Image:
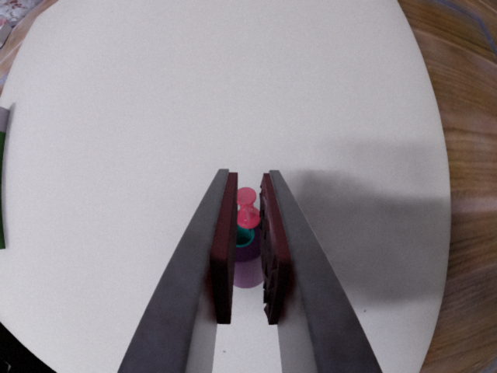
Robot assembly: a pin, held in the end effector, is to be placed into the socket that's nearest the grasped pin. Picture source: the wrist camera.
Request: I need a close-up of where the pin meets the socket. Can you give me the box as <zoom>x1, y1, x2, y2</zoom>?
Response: <zoom>190, 180, 290, 280</zoom>
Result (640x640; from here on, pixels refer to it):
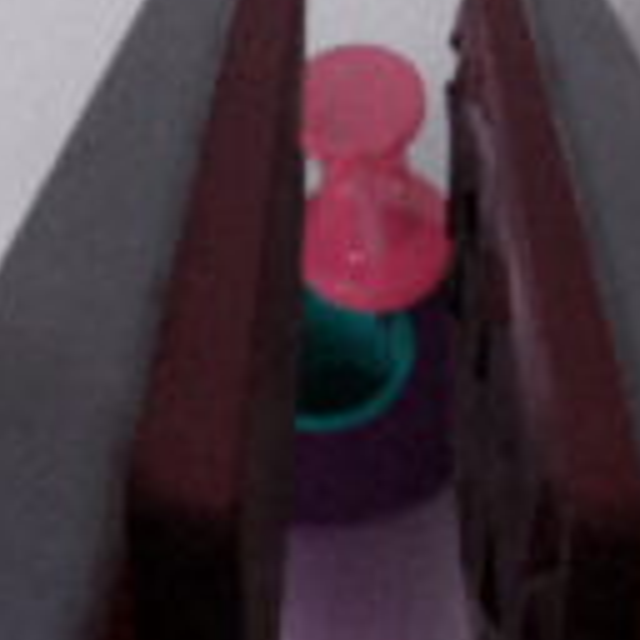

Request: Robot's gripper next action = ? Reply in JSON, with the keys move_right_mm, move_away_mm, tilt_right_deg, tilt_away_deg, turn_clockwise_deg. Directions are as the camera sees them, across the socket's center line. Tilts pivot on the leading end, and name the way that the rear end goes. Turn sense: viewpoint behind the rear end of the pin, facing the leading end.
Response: {"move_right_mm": -4.1, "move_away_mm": 0.8, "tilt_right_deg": 1, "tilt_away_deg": 0, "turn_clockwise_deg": 0}

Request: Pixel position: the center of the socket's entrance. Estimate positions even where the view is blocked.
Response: [322, 350]

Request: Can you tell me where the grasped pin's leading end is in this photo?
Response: [388, 341]

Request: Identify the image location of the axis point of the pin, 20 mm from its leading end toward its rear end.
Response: [359, 140]

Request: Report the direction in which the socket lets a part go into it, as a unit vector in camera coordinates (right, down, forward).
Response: [0.06, 0.68, 0.73]

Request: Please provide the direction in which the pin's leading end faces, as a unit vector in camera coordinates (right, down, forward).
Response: [0.08, 0.67, 0.73]

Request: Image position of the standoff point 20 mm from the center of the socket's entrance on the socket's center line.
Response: [287, 153]

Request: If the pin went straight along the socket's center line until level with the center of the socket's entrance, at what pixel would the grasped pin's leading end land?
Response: [389, 351]

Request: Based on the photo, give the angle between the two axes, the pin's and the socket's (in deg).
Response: 1°
